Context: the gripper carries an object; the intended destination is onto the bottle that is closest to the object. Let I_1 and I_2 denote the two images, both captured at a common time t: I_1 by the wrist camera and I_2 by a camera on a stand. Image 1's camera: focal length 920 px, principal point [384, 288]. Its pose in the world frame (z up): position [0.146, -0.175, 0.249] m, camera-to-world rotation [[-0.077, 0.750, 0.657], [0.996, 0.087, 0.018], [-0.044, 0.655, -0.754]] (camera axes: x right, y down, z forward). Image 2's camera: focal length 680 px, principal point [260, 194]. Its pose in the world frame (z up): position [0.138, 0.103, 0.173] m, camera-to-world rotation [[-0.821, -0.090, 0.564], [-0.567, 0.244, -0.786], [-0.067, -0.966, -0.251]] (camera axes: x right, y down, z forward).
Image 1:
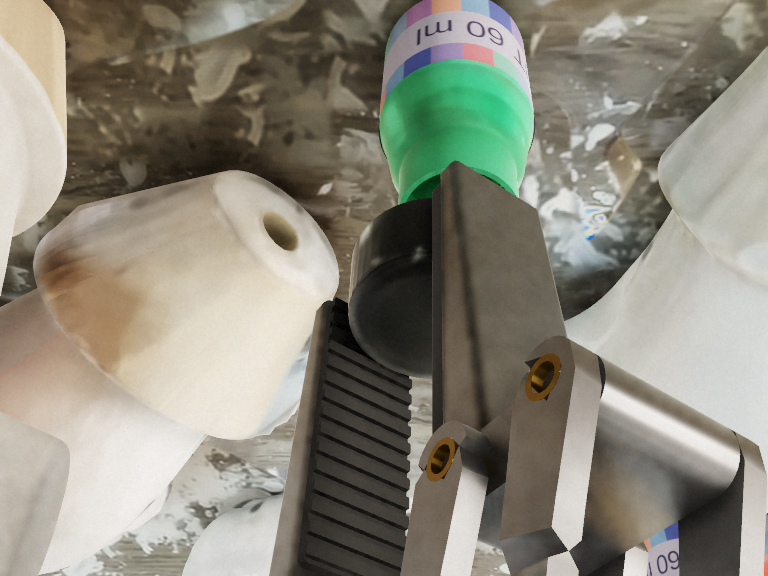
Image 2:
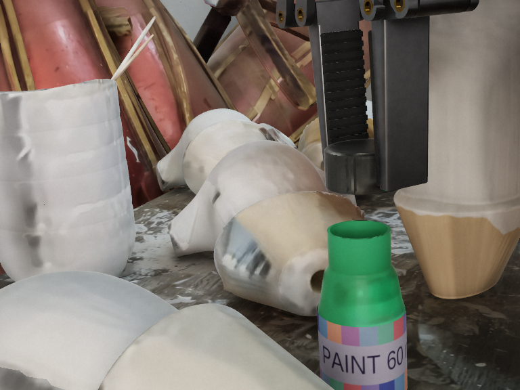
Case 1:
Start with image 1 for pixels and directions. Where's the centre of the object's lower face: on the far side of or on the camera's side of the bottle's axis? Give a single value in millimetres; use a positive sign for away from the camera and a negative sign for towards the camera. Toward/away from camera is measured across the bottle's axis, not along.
-2
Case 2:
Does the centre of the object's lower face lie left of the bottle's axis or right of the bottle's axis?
Left
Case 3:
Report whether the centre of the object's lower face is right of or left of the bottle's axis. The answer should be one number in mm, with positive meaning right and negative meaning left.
-5
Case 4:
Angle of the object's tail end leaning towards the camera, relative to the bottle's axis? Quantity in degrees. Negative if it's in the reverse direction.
0
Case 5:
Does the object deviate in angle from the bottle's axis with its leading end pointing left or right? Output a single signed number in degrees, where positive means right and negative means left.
0
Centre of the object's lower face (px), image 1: [436, 265]
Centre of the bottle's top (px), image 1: [458, 218]
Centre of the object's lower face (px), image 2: [365, 184]
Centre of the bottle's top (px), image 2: [358, 229]
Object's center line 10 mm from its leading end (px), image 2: [364, 162]
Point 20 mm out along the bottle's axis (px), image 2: [357, 185]
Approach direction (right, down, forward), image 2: [0.07, 0.97, 0.25]
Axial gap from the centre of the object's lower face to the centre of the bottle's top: 19 mm
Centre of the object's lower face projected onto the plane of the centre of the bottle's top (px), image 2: [367, 226]
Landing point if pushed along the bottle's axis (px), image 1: [436, 210]
